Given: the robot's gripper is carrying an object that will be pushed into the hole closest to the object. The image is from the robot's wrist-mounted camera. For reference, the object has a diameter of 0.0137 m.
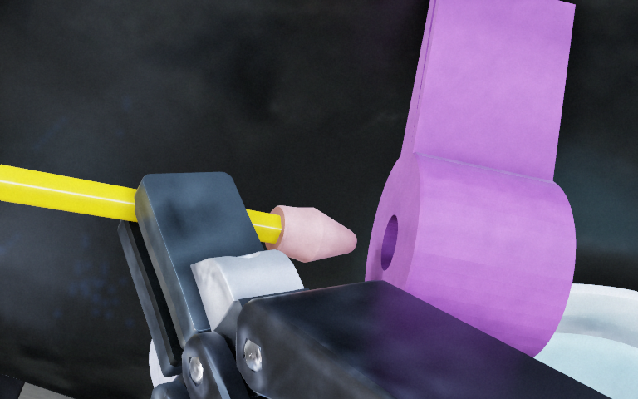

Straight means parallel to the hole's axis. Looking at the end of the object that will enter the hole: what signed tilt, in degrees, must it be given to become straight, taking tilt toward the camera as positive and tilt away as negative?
22°
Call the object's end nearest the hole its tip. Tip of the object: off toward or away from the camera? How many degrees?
Away, 22°
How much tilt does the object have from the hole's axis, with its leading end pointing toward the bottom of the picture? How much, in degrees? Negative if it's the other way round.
-1
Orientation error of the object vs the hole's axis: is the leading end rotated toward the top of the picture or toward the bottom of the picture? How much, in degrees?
1° up
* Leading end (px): [351, 242]
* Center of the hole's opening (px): [389, 242]
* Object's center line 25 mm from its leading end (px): [264, 227]
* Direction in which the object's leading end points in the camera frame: [0.86, 0.17, 0.48]
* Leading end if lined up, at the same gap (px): [352, 235]
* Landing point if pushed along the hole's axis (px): [388, 249]
